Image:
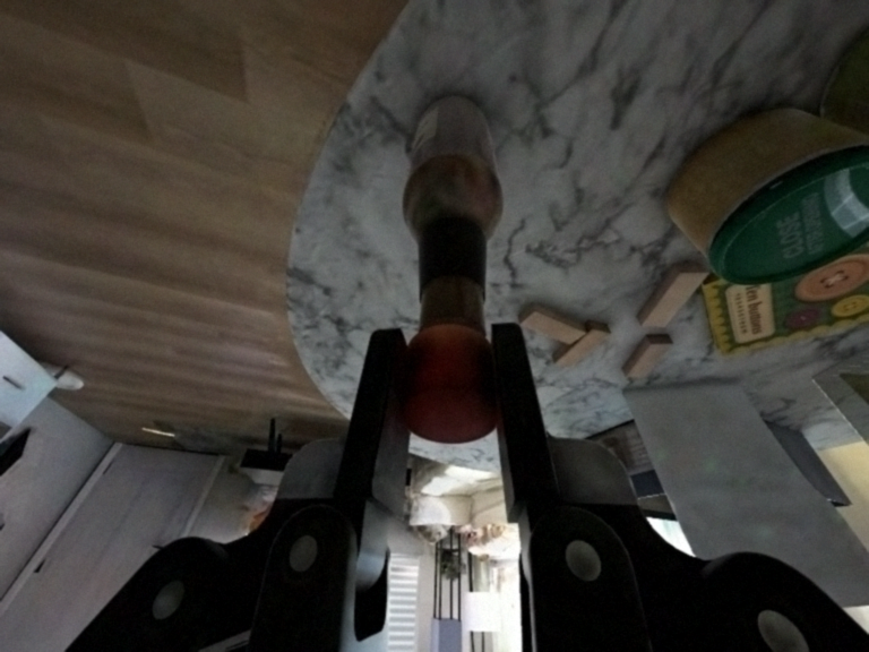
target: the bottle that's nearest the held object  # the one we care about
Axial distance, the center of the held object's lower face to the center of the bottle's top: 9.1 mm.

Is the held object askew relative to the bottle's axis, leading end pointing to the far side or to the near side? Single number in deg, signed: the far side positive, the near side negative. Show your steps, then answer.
Leading end at (449, 357)
10 mm back along its center line: (448, 386)
If it were straight, that would be at (449, 389)
The difference has a component of 3.0 px to the near side
At about 1.9 px/mm, that's 3.0 / 1.9 = 1.6 mm
Its rear end leans asin(1.6 / 10) = 9° that way, so its leading end points to the far side
Answer: +9
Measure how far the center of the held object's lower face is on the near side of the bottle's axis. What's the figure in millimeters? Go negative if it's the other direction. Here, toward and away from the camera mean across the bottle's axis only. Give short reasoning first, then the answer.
Leading end at (449, 357), bottle at (451, 338)
Gap along the axis ≈ 9.1 mm
Pushed straight on, it lands at (449, 332)
Its miss has a component of 6.2 px to the near side
Scale that way ≈ 2.04 px/mm
Offset = 6.2 / 2.04 = 3.0 mm
Answer: +3.0
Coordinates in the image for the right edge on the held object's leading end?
(494, 359)
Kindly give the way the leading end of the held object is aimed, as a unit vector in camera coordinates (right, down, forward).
[0.07, -0.65, 0.76]
